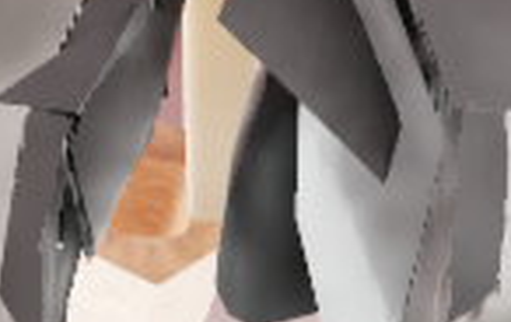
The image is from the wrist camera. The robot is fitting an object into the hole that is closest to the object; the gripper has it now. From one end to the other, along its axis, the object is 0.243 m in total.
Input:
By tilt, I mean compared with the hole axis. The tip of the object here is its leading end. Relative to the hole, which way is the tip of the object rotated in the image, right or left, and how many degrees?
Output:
Right, 6.5 degrees

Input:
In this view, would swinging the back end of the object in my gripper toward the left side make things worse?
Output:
Yes

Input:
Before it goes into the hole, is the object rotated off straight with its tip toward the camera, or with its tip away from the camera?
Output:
It's rotated with its tip away from the camera.
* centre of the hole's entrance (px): (149, 197)
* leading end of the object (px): (219, 192)
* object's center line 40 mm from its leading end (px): (221, 32)
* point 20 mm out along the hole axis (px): (177, 106)
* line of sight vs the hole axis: 25.6°
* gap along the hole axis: 3.0 mm
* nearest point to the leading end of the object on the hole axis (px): (153, 184)
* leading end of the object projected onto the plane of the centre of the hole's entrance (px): (215, 205)
